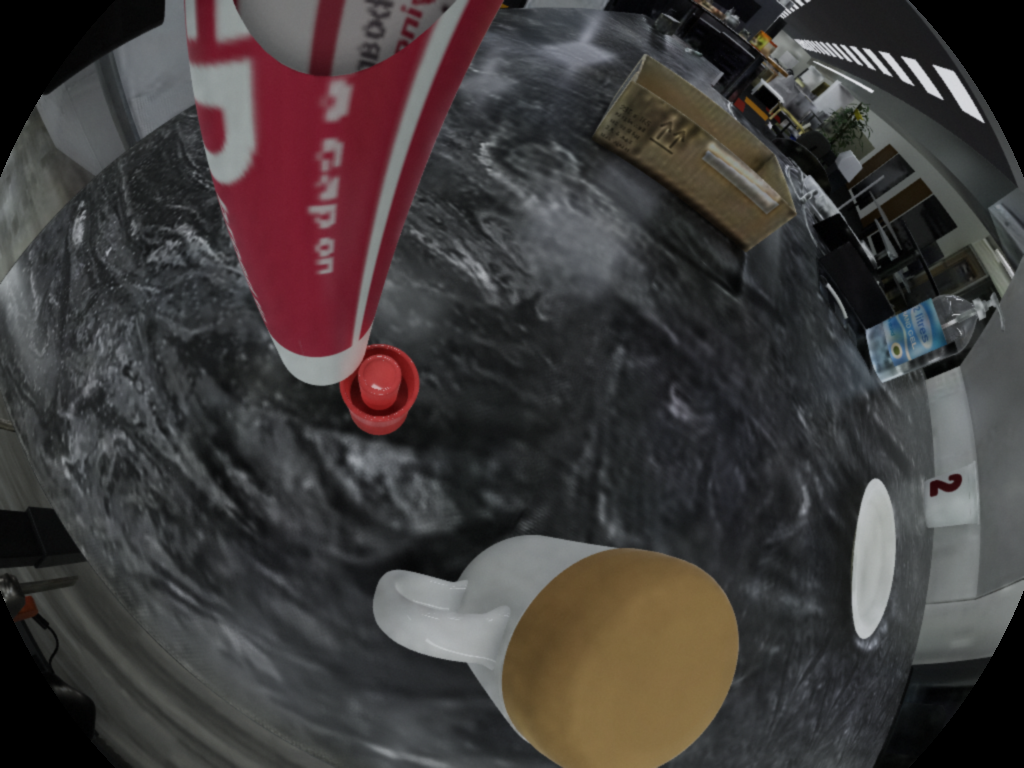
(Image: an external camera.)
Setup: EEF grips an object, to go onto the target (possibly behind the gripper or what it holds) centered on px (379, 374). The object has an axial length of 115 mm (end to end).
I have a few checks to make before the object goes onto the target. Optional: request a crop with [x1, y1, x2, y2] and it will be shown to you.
[240, 200, 490, 450]
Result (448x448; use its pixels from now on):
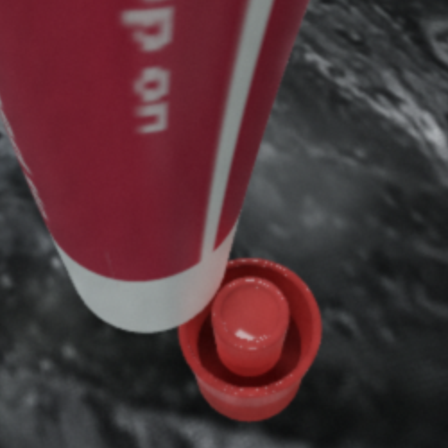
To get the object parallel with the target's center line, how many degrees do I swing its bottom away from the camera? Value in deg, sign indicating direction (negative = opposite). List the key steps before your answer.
If it were straight, the object would be seen about 25° from end-on
It's seen about 19° from end-on
Its top leans 25 - 19 = 6° closer to the camera, so its bottom points farther from the camera
Final answer: -6
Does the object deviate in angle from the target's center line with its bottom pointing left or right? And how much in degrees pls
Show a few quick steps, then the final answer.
Bottom at [148, 254]
30 mm back along its center line: [139, 106]
If it were straight, that would be at [104, 72]
The difference has a component of 34.5 px right
At about 14.8 px/mm, that's 34.5 / 14.8 = 2.3 mm
Its top leans asin(2.3 / 30) = 4° that way, so its bottom points left
Final answer: 4° left
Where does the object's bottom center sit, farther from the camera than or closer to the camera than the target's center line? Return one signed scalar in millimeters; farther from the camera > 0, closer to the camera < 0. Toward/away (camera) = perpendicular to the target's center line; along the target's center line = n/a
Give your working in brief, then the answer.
Bottom at [148, 254], target at [250, 312]
Gap along the axis ≈ 12.1 mm
Pushed straight on, it lands at [160, 295]
Its miss has a component of 30.9 px farther from the camera
Scale that way ≈ 7.85 px/mm
Offset = 30.9 / 7.85 = 3.9 mm
Final answer: 3.9
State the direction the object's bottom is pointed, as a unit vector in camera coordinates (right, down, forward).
[-0.43, 0.22, 0.88]
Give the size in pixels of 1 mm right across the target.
8.2
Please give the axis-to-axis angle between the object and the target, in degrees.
7
